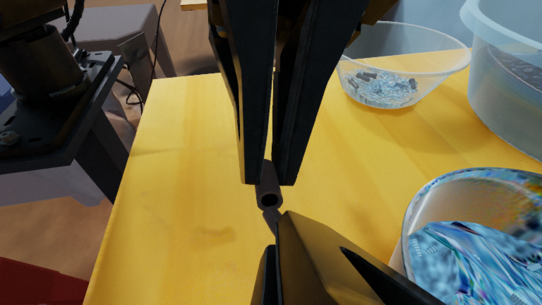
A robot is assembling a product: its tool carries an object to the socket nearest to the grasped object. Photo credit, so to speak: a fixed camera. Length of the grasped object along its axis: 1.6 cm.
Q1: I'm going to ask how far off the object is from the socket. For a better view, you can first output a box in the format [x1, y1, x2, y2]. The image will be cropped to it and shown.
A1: [210, 140, 310, 240]
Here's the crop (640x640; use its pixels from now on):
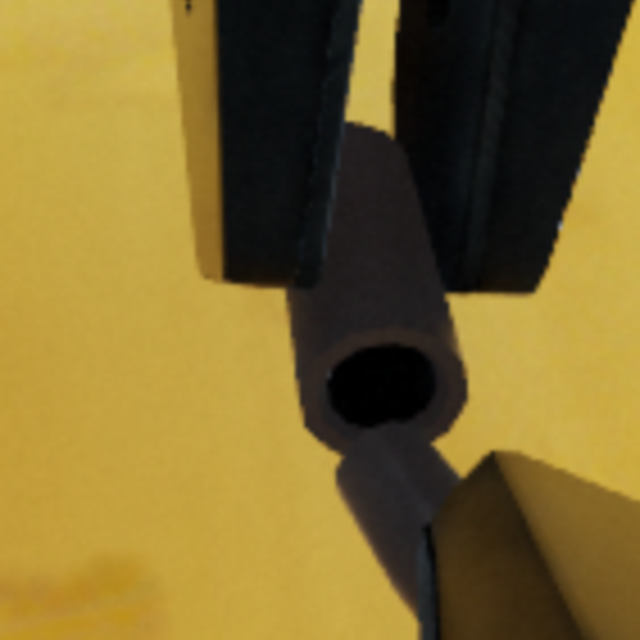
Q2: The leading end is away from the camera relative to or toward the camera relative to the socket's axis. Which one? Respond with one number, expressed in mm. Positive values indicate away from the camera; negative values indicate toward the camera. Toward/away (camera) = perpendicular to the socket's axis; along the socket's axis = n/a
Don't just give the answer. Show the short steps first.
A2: Leading end at [381, 462], socket at [384, 394]
Gap along the axis ≈ 7.7 mm
Pushed straight in, it lands at [364, 351]
Its miss has a component of 45.2 px toward the camera
Scale that way ≈ 15.68 px/mm
Offset = 45.2 / 15.68 = 2.9 mm
Answer: -2.9
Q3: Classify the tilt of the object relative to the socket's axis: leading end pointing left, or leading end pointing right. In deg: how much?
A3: left, 20 deg
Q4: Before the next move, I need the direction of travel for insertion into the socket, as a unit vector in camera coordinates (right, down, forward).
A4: [-0.11, -0.50, 0.86]
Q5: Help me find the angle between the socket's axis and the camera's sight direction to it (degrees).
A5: 42 deg
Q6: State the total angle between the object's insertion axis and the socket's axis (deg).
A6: 21 deg
